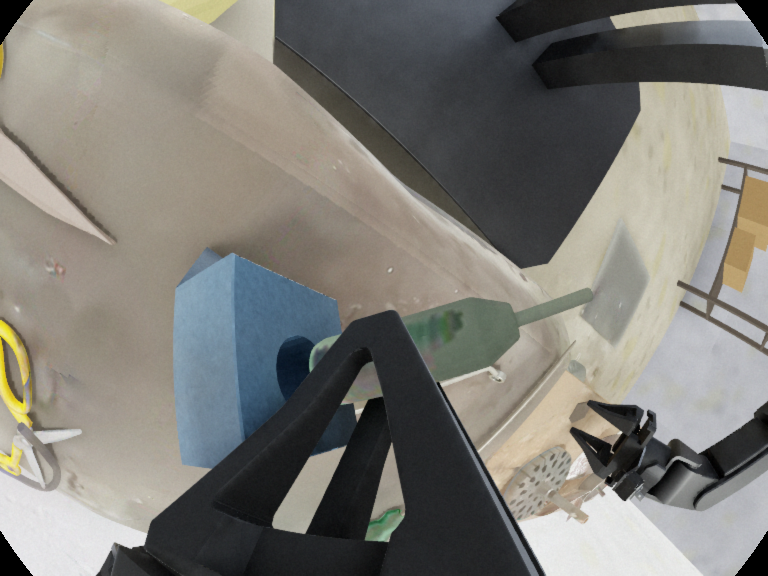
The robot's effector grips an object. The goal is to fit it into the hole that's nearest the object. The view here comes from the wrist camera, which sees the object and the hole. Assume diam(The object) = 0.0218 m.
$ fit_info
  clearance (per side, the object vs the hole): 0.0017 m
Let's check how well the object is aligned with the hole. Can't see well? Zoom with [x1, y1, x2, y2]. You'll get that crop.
[240, 206, 610, 576]
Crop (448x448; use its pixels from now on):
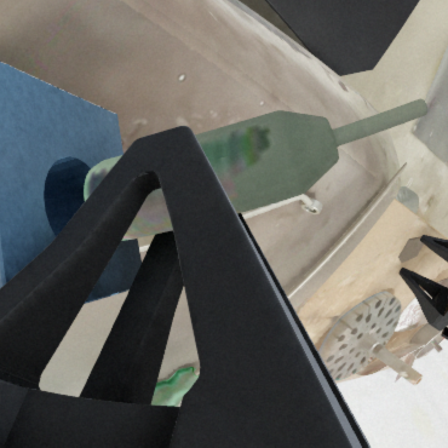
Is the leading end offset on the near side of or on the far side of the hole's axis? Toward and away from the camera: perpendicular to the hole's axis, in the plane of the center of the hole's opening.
Far side
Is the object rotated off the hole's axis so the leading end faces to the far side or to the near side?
Near side
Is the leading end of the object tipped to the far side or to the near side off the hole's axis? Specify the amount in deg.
2 degrees to the near side
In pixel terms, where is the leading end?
[105, 202]
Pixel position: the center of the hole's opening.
[79, 205]
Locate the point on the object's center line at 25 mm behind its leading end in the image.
[192, 180]
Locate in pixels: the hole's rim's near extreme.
[45, 212]
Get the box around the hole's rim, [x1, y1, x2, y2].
[43, 156, 108, 256]
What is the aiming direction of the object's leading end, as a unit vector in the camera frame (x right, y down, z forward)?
[-0.90, 0.31, 0.30]
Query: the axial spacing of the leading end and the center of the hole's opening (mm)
2
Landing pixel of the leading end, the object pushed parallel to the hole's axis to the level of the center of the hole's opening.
[100, 203]
